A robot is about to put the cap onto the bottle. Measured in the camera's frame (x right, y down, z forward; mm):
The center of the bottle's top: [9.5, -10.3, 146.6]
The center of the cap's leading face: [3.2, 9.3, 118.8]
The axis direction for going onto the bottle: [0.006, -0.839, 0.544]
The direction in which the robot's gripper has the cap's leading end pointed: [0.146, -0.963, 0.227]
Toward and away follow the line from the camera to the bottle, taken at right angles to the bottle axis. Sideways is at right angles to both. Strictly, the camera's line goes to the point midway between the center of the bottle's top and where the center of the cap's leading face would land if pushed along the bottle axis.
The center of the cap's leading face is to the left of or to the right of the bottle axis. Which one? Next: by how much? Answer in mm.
left, 5.4 mm

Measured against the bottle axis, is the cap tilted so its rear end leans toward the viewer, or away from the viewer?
away

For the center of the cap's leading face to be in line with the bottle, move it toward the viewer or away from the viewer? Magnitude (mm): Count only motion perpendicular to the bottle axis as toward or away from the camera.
away, 13.0 mm

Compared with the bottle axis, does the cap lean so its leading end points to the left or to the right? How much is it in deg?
right, 9 deg
